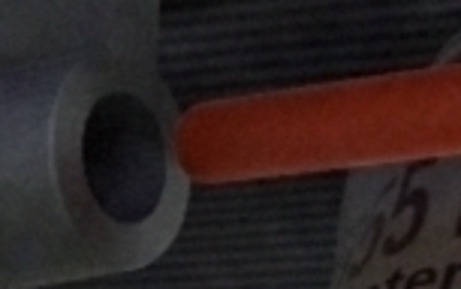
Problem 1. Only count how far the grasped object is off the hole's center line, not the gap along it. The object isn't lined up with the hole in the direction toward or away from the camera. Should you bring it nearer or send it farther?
Nearer
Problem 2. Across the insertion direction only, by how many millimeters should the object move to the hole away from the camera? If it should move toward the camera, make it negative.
-2 mm
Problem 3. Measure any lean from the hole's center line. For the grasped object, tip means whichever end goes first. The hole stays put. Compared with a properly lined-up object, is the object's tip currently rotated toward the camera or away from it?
The tip is rotated 18° away from the camera.
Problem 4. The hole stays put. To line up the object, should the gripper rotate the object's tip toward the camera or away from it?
Rotate the tip 18° toward the camera.
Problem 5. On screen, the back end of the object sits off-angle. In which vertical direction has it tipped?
Down
